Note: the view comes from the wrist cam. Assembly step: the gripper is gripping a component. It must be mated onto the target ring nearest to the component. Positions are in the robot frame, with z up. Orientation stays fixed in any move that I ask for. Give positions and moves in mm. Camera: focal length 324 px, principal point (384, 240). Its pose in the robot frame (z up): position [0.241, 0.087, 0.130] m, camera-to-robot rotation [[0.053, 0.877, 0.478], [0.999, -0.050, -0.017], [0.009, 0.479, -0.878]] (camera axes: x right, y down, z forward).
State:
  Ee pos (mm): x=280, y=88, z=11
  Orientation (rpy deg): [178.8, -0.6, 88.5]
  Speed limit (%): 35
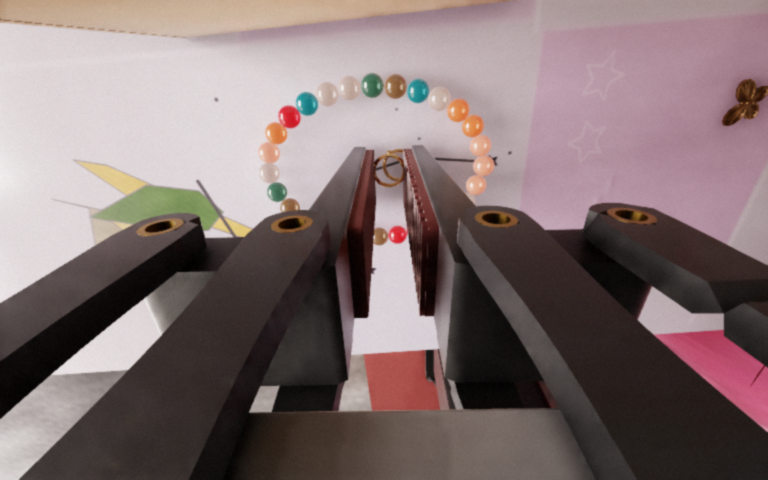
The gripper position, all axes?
x=280, y=88, z=11
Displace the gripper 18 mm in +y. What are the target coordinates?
x=280, y=106, z=11
